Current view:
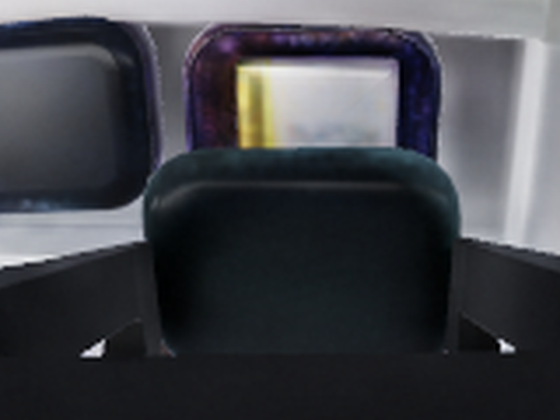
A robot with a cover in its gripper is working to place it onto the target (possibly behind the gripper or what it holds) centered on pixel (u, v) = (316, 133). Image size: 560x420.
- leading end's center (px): (301, 269)
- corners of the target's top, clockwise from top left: (233, 61), (400, 63), (393, 202), (237, 199)
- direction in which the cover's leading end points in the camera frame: [0.04, -0.52, 0.85]
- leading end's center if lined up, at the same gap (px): (308, 217)
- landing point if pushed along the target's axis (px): (310, 176)

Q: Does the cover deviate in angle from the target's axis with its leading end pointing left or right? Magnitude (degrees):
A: right, 1 deg

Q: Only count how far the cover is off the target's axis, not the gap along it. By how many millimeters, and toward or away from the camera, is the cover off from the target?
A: 9 mm away from the camera.

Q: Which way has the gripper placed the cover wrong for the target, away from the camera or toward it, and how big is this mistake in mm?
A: Away from the camera, 9 mm.
